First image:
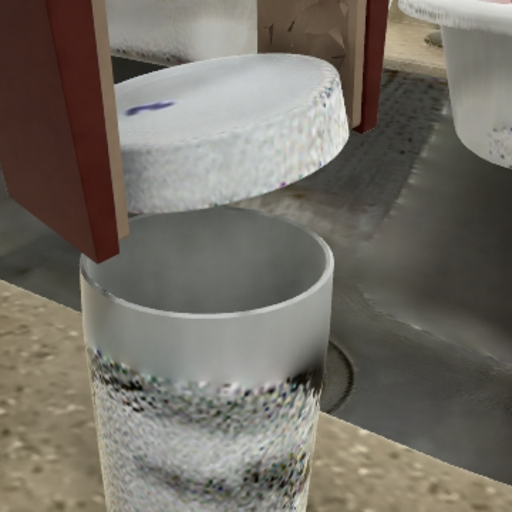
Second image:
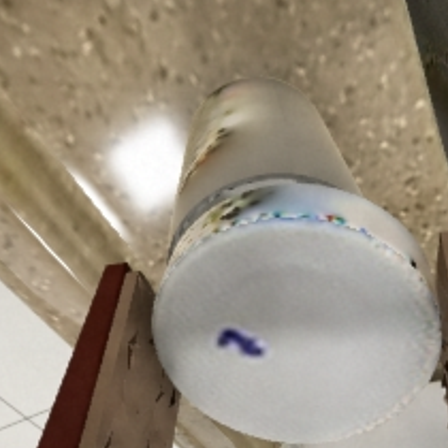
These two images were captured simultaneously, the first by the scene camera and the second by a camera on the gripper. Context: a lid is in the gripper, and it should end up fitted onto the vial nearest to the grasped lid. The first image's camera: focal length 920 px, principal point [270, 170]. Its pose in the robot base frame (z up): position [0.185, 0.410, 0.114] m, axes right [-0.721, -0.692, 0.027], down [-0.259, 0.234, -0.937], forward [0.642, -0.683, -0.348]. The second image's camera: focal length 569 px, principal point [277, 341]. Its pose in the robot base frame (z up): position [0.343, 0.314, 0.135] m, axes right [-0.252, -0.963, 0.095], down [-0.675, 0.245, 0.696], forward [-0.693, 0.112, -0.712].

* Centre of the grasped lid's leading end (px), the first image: [210, 154]
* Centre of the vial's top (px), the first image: [208, 253]
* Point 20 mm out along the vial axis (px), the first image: [208, 129]
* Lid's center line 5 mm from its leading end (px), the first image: [204, 124]
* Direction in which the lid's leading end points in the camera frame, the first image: [0.17, 0.92, 0.35]
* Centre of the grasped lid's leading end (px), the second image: [297, 309]
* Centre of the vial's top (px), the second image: [275, 272]
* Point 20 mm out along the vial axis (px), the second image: [287, 350]
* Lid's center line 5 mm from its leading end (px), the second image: [296, 328]
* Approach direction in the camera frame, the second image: [-0.09, -0.70, 0.71]
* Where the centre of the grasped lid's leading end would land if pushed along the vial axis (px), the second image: [288, 255]
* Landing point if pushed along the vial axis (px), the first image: [210, 242]
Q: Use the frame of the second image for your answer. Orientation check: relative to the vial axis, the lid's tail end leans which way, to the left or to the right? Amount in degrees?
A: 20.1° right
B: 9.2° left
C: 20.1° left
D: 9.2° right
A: B
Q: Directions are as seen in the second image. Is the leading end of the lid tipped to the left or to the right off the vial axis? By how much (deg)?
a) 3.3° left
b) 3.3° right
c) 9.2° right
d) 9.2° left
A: c
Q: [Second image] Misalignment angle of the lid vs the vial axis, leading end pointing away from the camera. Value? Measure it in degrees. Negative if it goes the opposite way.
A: +6.9
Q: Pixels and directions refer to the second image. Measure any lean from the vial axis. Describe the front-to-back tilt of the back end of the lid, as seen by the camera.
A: Leaning toward the camera
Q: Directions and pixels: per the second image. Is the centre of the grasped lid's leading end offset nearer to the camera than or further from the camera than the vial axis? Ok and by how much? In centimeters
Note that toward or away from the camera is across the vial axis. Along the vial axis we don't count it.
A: Nearer, 0.3 cm
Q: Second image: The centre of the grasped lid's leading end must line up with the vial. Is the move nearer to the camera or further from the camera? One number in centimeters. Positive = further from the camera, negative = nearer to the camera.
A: +0.3
